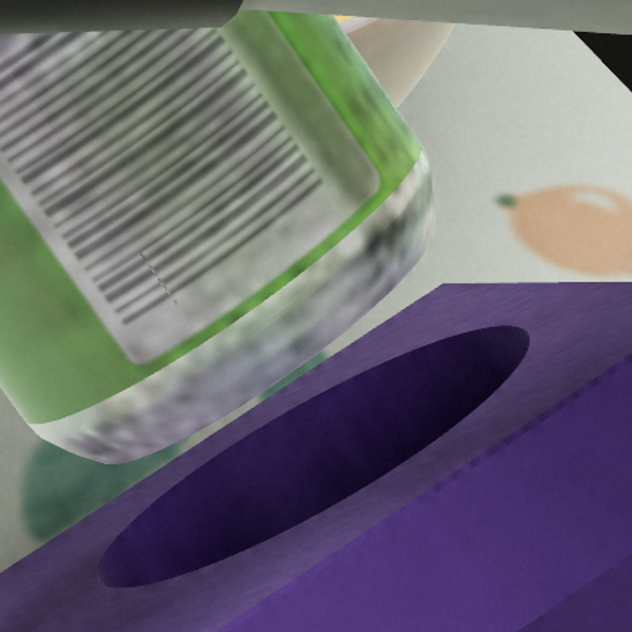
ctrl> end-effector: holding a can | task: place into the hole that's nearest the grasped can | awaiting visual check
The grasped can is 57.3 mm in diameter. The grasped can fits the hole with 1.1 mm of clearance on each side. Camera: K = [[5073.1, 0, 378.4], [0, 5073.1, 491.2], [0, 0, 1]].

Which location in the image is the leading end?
[266, 343]

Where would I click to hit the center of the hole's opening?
[311, 454]

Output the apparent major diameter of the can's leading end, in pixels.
422 px

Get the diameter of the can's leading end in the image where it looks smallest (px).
77 px

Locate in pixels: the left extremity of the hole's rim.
[96, 577]

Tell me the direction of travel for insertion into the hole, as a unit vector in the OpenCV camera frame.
[0.48, 0.85, 0.22]

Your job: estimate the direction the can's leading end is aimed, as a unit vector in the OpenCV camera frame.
[0.56, 0.80, 0.22]

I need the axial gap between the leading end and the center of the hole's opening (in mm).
15 mm

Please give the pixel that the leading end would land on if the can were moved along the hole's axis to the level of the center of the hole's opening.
[327, 450]

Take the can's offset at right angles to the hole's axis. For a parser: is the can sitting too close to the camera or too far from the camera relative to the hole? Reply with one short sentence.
It is too close to the camera.

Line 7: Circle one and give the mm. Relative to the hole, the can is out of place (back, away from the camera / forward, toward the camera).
Forward, toward the camera, 2 mm

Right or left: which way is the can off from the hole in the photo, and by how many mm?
Right, 2 mm

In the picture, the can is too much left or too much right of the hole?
Too much right

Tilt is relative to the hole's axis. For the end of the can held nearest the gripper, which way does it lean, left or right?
left
